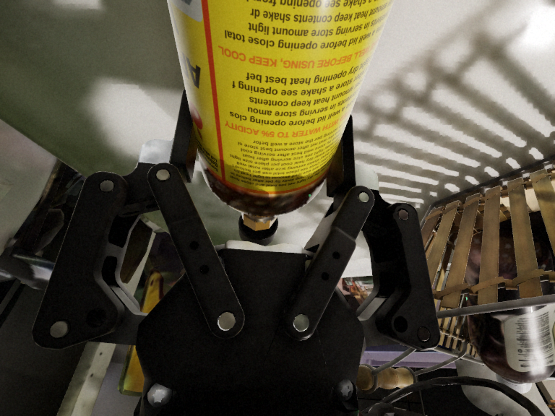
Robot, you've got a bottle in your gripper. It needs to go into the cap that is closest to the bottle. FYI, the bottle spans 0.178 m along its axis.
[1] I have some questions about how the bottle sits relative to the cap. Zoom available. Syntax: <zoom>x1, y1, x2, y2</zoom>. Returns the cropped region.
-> <zoom>200, 150, 330, 280</zoom>
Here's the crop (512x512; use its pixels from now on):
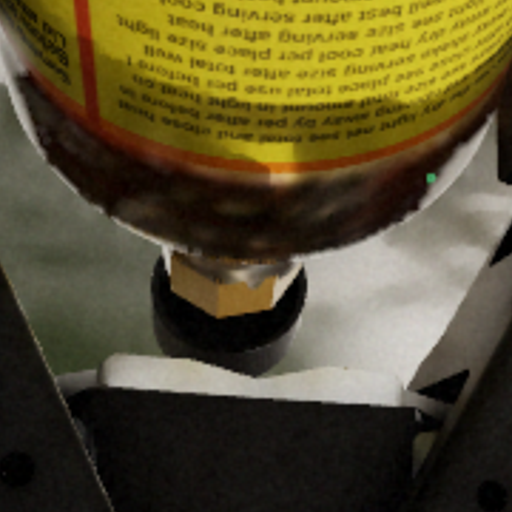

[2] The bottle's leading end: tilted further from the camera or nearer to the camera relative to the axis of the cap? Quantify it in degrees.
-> 0°

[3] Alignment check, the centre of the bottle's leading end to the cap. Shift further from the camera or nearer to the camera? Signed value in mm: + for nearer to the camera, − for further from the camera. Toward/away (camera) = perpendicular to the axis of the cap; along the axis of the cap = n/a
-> -1.6

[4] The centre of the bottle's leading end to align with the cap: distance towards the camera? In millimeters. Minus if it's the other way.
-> -1.6

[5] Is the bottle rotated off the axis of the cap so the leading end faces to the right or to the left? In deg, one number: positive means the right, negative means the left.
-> 1

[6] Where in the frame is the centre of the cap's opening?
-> (229, 282)

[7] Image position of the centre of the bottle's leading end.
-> (230, 258)

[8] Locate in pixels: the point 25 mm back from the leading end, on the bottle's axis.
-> (236, 180)

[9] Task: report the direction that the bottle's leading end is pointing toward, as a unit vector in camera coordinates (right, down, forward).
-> [-0.10, 0.54, 0.84]

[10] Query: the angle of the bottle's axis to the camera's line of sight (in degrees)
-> 31

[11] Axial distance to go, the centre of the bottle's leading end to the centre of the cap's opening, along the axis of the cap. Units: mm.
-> 11.9 mm

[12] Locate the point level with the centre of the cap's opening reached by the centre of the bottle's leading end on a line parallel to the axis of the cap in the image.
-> (227, 289)
